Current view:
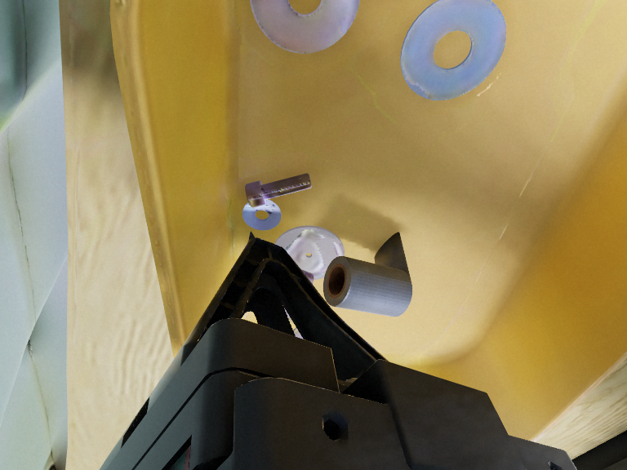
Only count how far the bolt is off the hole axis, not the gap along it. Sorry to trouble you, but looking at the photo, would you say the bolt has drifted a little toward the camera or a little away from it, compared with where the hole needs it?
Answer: away
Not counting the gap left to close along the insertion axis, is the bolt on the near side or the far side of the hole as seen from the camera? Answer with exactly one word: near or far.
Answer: far
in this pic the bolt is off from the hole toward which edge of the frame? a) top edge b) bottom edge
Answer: b
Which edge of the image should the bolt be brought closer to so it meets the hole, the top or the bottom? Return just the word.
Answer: top
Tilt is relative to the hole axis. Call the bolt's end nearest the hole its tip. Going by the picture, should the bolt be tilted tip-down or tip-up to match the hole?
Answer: tip-up
